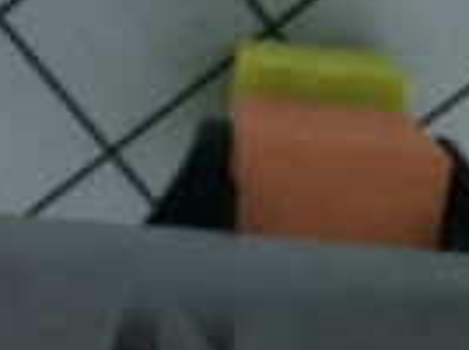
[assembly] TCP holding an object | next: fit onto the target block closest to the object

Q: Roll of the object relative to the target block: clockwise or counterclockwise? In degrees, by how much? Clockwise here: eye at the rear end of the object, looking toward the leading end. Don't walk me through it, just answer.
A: clockwise, 1°
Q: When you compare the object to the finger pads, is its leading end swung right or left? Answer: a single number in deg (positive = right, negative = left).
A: 0
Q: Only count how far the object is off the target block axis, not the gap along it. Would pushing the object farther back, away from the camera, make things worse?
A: Yes
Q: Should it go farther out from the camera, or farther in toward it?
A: Farther in toward the camera, 4.9 mm.
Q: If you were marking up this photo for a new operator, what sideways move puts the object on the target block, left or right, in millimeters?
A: Right, 2.0 mm
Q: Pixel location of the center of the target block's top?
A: [314, 157]
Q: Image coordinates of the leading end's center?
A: [312, 187]
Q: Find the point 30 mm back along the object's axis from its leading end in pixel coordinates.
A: [330, 239]
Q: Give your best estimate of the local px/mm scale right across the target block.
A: 5.1
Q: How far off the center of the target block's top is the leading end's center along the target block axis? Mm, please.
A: Unclear at this size: probably 0 to 17 mm. A closer look would settle it.
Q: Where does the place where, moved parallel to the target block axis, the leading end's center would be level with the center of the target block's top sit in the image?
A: [311, 183]
